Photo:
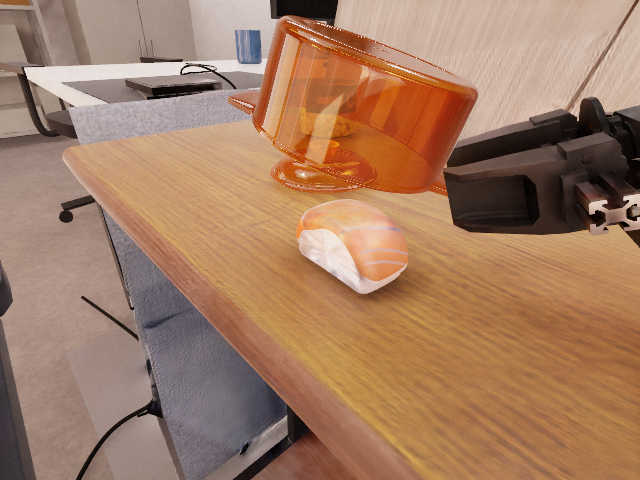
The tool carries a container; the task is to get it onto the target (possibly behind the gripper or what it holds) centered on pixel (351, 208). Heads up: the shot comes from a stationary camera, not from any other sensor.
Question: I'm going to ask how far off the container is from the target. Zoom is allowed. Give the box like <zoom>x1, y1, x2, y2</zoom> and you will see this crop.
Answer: <zoom>150, 0, 500, 350</zoom>
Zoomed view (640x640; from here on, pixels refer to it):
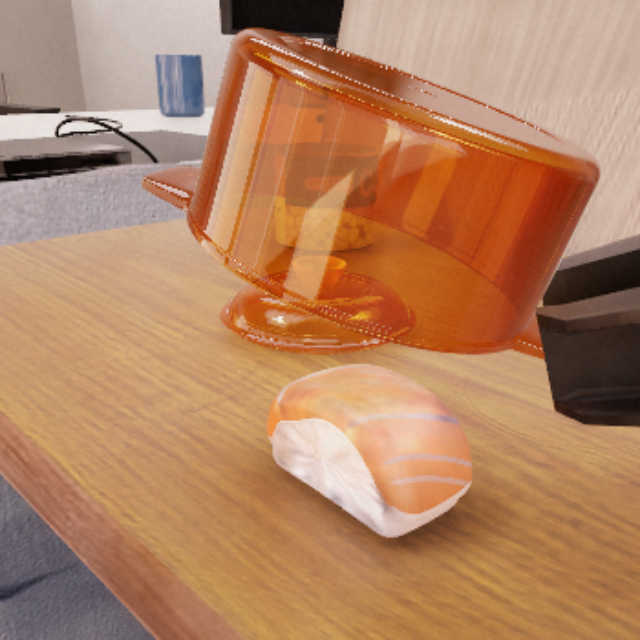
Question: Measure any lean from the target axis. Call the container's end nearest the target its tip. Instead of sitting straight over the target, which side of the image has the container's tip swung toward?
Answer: Left
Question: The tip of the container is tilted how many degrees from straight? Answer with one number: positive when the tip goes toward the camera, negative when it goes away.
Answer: -3°
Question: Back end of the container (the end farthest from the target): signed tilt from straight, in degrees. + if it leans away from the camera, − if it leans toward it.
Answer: -3°
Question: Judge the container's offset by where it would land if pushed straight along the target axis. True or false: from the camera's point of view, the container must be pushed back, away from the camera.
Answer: False
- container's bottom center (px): (361, 261)
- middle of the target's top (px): (368, 381)
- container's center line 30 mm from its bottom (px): (408, 132)
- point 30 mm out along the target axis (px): (375, 263)
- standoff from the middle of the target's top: 29.0 mm
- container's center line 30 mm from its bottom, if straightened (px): (369, 124)
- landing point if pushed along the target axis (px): (356, 372)
